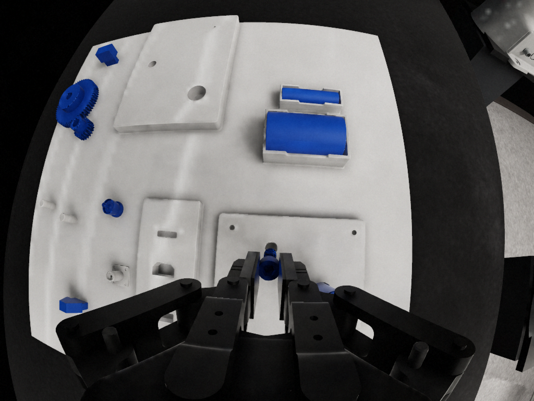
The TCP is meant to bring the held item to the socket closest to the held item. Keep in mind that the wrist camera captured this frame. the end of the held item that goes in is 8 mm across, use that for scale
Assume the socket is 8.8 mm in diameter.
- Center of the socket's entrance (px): [271, 248]
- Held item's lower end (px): [270, 253]
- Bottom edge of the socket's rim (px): [271, 254]
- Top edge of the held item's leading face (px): [270, 248]
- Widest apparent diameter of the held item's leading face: 12 px
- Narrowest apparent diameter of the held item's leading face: 11 px
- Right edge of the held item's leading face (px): [276, 253]
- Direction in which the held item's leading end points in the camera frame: [0.04, -0.13, 0.99]
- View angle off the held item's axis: 20°
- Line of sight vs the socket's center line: 2°
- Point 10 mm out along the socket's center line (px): [271, 247]
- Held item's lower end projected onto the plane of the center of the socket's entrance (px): [270, 253]
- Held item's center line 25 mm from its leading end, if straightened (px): [270, 253]
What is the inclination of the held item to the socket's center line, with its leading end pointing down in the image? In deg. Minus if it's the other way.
-20
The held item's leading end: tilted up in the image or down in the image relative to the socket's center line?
Up
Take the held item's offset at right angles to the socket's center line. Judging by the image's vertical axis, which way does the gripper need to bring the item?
Up
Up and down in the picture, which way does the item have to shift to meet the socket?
Up
